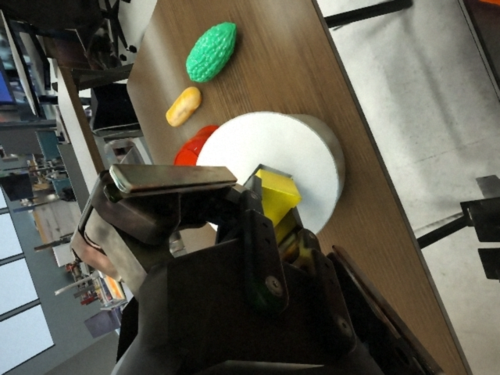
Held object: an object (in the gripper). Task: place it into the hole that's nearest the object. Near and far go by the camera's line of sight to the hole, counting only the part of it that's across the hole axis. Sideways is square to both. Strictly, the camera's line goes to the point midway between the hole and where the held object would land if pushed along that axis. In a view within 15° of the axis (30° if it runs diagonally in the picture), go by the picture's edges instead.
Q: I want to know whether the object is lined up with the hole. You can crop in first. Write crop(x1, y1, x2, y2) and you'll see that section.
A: crop(190, 100, 320, 230)
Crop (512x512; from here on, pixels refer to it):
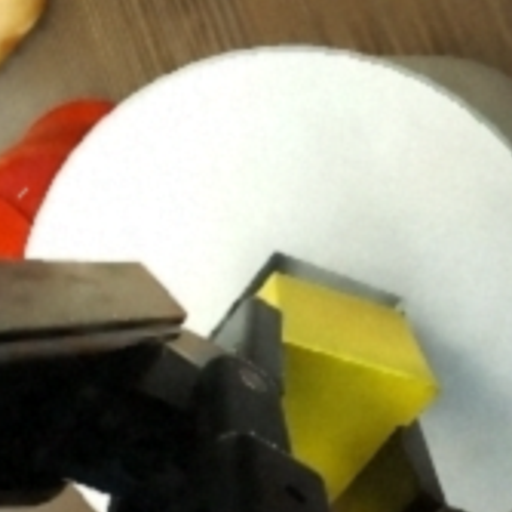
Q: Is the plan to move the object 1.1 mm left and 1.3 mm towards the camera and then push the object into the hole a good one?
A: Not yet. Swing the object's back end 12 degrees left and 2 degrees towards the camera, pivoting on its leading end. Then make that move, and guide it straight in.
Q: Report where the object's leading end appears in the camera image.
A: (280, 362)
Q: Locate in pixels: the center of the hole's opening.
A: (283, 347)
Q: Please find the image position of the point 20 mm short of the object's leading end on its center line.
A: (283, 403)
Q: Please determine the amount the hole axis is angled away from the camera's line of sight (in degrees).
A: 17 degrees
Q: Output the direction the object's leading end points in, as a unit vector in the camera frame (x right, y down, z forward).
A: [0.03, -0.37, 0.93]
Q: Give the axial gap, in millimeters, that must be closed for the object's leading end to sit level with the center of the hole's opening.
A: 6.2 mm
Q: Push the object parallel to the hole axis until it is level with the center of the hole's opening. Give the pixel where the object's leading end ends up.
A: (284, 354)
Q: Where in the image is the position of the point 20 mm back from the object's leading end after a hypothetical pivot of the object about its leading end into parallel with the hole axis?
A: (266, 390)
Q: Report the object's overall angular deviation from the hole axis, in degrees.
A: 12 degrees
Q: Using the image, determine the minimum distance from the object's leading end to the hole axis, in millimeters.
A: 1.7 mm
